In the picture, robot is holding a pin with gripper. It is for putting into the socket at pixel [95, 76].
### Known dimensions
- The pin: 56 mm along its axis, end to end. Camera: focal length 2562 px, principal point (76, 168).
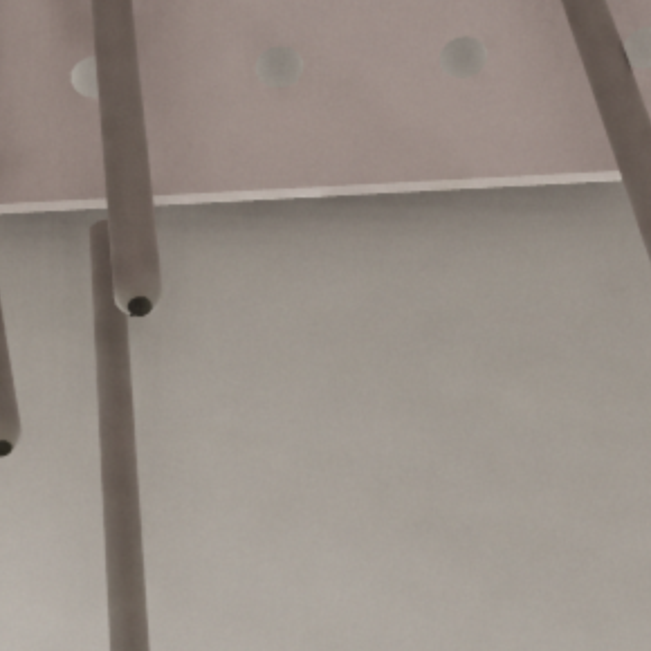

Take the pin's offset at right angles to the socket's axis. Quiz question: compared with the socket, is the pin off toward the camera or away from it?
Away from it

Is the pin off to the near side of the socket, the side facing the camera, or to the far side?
far

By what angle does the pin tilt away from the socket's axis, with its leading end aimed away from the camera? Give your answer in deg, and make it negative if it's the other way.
-3

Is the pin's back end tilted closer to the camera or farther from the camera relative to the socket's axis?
Farther

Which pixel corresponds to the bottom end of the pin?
(104, 225)

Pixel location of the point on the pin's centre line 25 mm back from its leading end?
(125, 574)

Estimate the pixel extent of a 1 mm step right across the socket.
18.6

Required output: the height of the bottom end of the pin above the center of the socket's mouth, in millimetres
9 mm

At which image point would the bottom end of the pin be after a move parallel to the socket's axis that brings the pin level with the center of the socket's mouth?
(97, 135)

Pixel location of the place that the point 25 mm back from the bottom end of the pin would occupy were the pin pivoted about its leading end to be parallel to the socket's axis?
(130, 551)

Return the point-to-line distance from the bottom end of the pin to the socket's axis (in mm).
4 mm
